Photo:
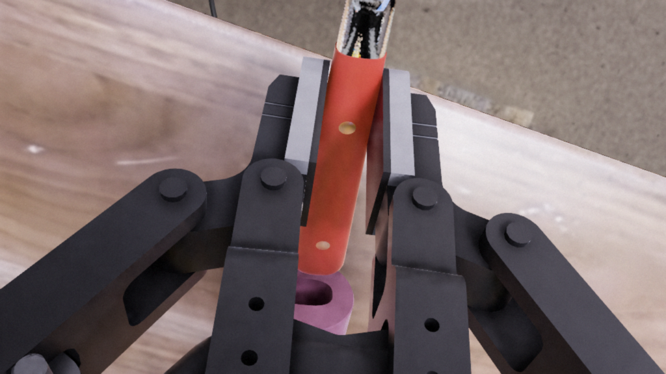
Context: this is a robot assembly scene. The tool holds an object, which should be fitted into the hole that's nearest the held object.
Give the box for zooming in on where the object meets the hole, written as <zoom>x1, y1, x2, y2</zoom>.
<zoom>200, 80, 430, 310</zoom>
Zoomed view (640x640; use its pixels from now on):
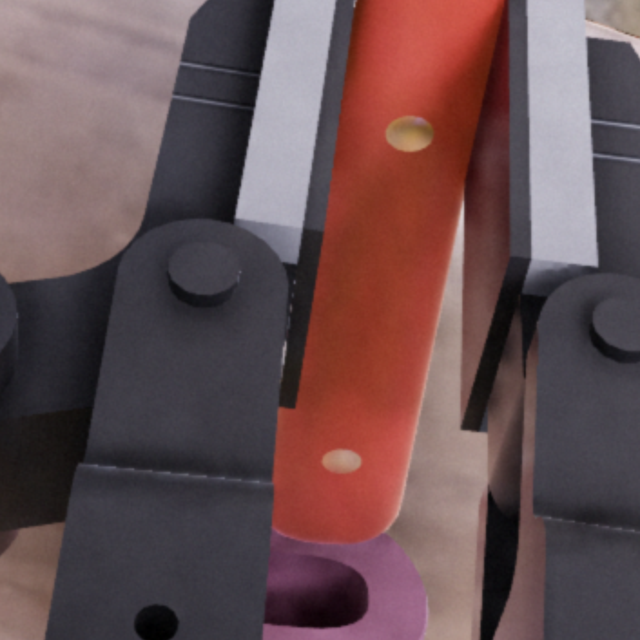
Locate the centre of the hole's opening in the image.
[291, 589]
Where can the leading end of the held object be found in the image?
[321, 524]
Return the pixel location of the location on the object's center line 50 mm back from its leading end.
[383, 230]
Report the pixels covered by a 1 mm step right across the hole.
8.4
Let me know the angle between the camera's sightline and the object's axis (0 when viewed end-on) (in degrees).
36 deg
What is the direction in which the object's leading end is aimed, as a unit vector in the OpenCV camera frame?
[-0.14, 0.68, 0.72]
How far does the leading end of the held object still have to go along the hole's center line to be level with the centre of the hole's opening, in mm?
6.4 mm
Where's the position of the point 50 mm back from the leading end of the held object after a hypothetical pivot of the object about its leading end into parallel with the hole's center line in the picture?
[395, 174]
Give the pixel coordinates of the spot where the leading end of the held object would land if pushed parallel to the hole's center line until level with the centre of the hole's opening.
[313, 561]
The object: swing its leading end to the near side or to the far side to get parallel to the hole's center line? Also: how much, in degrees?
Near side, 11 deg
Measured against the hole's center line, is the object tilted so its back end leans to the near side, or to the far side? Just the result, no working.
Near side
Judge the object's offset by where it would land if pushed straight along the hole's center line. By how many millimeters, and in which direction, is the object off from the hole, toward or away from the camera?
5.3 mm away from the camera
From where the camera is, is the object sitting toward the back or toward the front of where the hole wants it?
back
